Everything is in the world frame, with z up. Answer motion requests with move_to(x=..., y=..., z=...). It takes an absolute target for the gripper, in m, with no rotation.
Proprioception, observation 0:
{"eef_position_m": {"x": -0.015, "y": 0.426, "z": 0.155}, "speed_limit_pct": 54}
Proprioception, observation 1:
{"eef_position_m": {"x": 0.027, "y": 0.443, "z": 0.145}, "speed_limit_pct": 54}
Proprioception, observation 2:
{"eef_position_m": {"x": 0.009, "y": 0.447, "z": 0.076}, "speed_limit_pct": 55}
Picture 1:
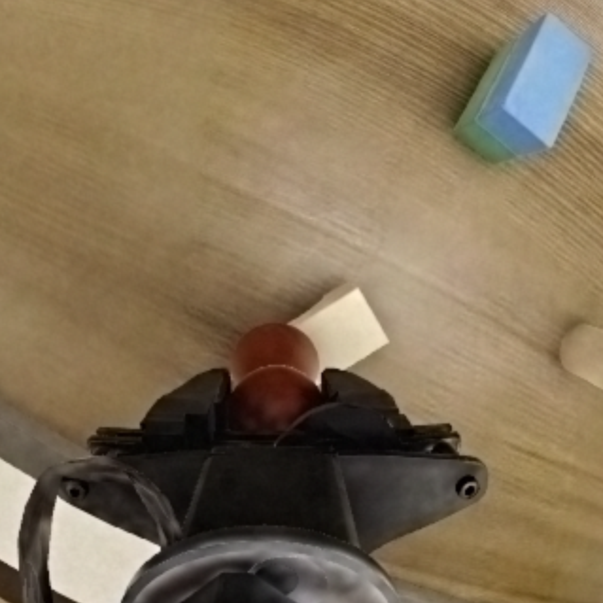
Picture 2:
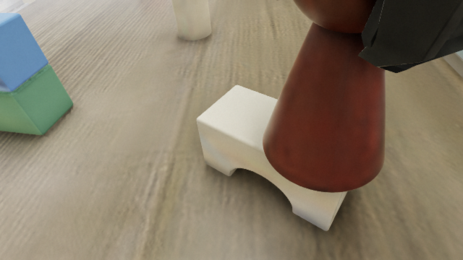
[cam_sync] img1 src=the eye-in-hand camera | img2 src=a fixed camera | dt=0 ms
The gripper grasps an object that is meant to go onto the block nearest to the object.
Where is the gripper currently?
{"x": 0.009, "y": 0.447, "z": 0.076}
